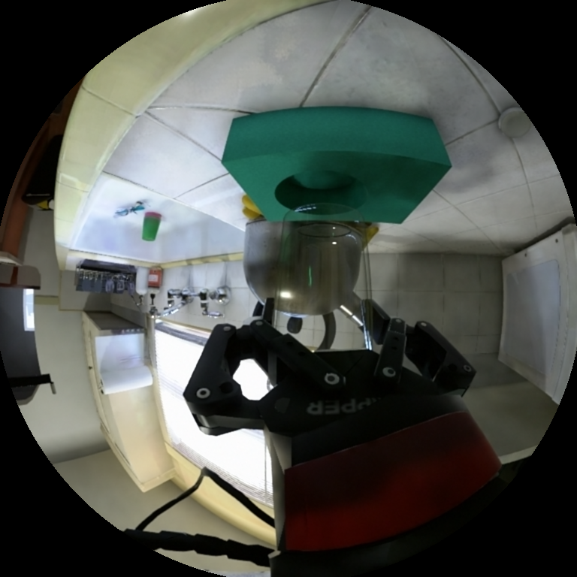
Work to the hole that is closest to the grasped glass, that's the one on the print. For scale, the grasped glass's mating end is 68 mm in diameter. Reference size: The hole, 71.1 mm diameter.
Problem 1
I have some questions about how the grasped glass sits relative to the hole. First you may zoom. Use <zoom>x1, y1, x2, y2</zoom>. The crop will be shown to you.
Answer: <zoom>190, 100, 500, 410</zoom>
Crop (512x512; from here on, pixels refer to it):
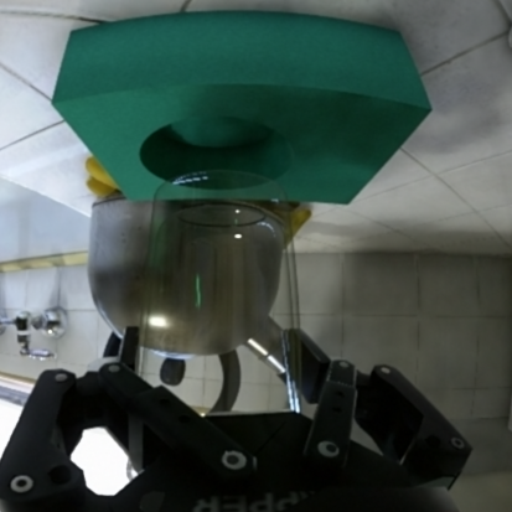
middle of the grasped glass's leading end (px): (220, 191)
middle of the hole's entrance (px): (216, 160)
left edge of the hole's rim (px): (141, 161)
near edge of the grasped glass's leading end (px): (220, 167)
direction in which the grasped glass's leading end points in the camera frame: [0.02, -1.00, -0.03]
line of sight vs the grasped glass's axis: 71.3°
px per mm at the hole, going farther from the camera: 1.0
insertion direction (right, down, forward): [0.04, -1.00, 0.04]
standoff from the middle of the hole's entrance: 12 mm
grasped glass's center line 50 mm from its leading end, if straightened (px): (219, 294)
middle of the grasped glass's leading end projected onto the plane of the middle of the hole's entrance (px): (220, 170)
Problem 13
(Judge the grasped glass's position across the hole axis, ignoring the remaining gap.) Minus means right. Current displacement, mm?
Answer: -2 mm
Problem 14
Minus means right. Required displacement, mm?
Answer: 2 mm
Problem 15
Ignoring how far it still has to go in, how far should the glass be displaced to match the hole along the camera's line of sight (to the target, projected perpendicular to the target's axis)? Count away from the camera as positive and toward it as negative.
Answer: -11 mm
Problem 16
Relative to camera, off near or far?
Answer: Far
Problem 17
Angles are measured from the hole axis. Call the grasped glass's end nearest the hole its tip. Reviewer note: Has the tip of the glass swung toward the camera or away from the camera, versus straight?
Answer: The tip has swung 4.5° toward the camera.
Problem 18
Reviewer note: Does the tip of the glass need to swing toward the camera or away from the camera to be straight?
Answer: The tip needs to swing 4.5° away from the camera.
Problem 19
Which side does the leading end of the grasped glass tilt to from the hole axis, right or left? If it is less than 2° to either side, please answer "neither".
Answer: neither
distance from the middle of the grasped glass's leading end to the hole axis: 11 mm
